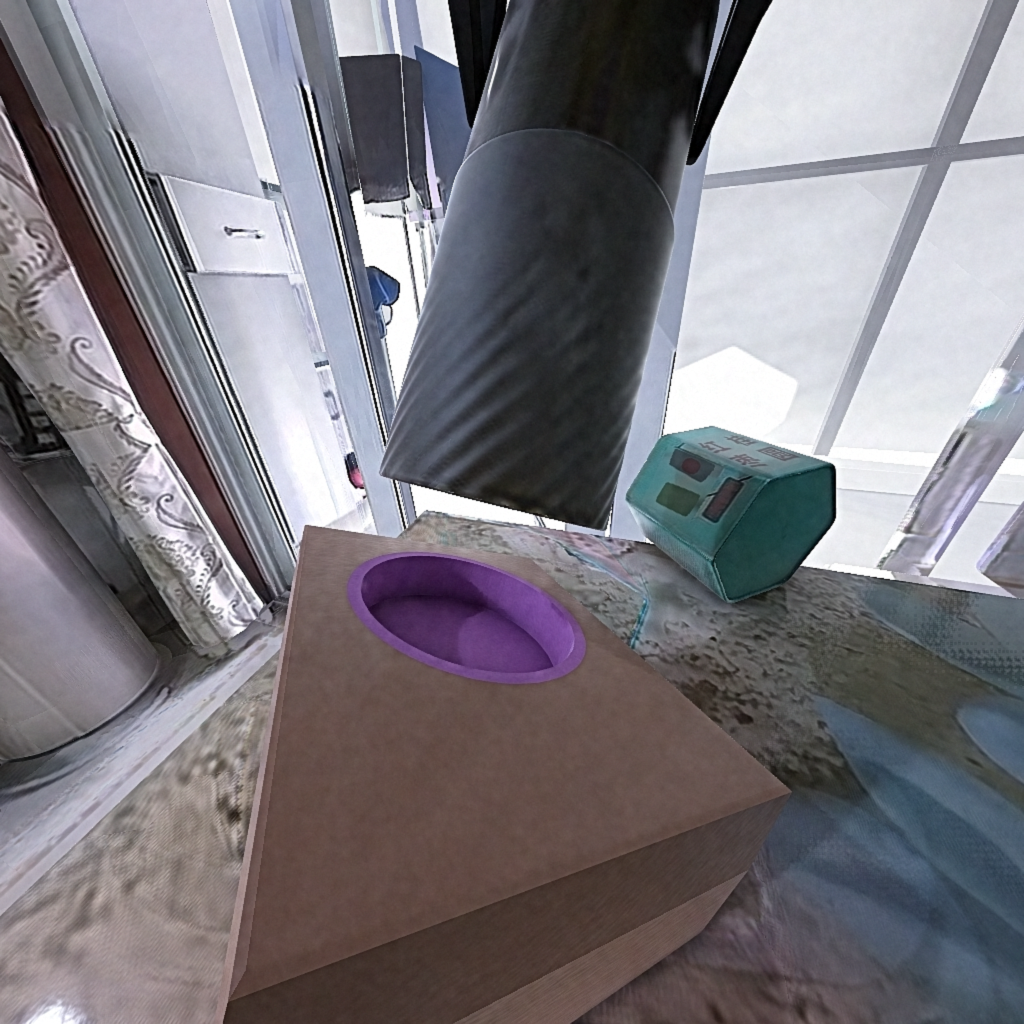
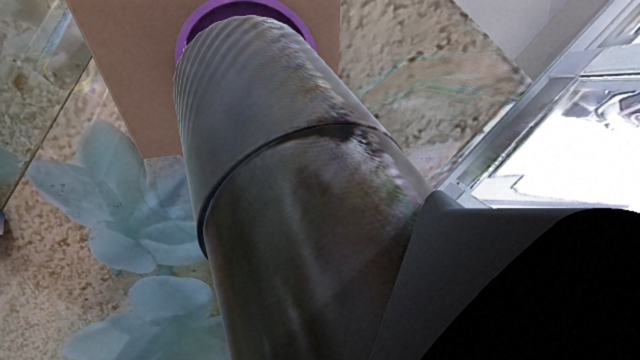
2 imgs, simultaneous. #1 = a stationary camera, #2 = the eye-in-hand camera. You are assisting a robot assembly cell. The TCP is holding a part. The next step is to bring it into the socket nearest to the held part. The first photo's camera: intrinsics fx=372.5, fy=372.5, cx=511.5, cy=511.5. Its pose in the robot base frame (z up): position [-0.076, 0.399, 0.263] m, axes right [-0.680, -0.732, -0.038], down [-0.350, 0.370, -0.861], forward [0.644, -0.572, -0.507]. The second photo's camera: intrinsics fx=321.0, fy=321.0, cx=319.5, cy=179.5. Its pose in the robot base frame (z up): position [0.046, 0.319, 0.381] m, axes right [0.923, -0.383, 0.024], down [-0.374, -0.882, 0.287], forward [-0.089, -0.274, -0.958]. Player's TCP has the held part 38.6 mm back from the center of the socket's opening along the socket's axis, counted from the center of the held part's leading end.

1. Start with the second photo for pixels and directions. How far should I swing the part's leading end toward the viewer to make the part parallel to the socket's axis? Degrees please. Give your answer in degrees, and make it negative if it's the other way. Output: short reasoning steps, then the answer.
Leading end at [252, 93]
50 mm back along its center line: [278, 145]
If it were straight, that would be at [257, 146]
The difference has a component of 1.0 px away from the viewer
At about 1.85 px/mm, that's 1.0 / 1.85 = 0.5 mm
Its tail end leans asin(0.5 / 50) = 1° that way, so its leading end points toward the viewer
Answer: -1
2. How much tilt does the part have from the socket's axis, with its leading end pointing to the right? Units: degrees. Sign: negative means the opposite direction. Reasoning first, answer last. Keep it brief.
Leading end at [252, 93]
50 mm back along its center line: [278, 145]
If it were straight, that would be at [257, 146]
The difference has a component of 20.5 px to the right
At about 2.3 px/mm, that's 20.5 / 2.3 = 8.9 mm
Its tail end leans asin(8.9 / 50) = 10° that way, so its leading end points to the left
Answer: -10
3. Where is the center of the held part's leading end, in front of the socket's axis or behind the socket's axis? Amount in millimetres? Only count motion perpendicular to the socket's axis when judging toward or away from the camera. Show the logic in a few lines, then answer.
The second photo: leading end at [252, 93], socket at [250, 70]
The first photo: leading end at [493, 503], socket at [472, 601]
Let g be the gap along the axis, d the offset away from the second photo's camera, and s the offset to the right in the second photo
s ≈ -0.3 mm
In the second photo it looks 11.7 mm out along the axis: 0.4 g + 0.92 d = 11.7
In the first photo it looks 34.1 mm out along the axis: 0.91 g + 0.18 d + 0.38 s = 34.1
Solving: g = 38.4 mm, d = -4.0 mm
Answer: In front, 4.0 mm
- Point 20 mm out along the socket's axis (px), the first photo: [488, 552]
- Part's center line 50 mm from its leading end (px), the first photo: [528, 366]
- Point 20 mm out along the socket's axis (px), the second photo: [251, 84]
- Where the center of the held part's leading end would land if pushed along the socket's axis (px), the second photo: [249, 64]
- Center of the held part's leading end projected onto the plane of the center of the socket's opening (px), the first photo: [463, 600]
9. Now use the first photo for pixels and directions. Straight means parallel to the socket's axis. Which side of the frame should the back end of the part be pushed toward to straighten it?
Right
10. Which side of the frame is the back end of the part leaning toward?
Left
